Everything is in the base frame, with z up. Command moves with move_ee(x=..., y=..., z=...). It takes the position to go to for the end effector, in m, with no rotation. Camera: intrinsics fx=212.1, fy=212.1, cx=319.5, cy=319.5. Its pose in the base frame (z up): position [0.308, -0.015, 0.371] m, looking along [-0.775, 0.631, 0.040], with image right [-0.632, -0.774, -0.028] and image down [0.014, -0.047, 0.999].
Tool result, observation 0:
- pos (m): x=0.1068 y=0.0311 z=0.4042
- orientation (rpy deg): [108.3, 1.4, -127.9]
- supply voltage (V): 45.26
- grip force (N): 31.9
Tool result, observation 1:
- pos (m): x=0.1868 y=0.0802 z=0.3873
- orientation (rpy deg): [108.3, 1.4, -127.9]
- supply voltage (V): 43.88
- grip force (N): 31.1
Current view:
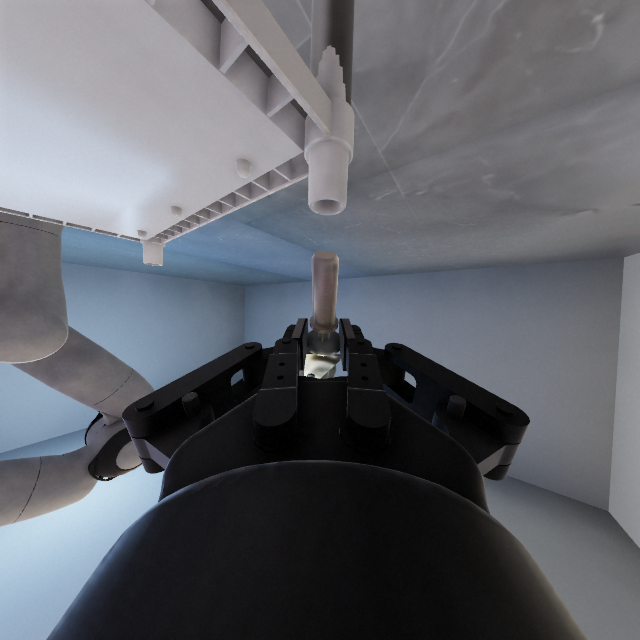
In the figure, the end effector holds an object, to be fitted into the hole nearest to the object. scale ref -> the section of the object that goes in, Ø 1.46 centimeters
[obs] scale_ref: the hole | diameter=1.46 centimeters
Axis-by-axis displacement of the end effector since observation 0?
x=0.0800 y=0.0491 z=-0.0169

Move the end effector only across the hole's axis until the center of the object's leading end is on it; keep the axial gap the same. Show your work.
Now at x=0.1868 y=0.0802 z=0.3873
Move by x=-0.0024 y=0.0016 z=0.0000
x: 0.1868 - 0.0024 = 0.1844
y: 0.0802 + 0.0016 = 0.0818
z: 0.3873 + 0.0000 = 0.3873
Answer: move_ee(x=0.1844, y=0.0818, z=0.3873)
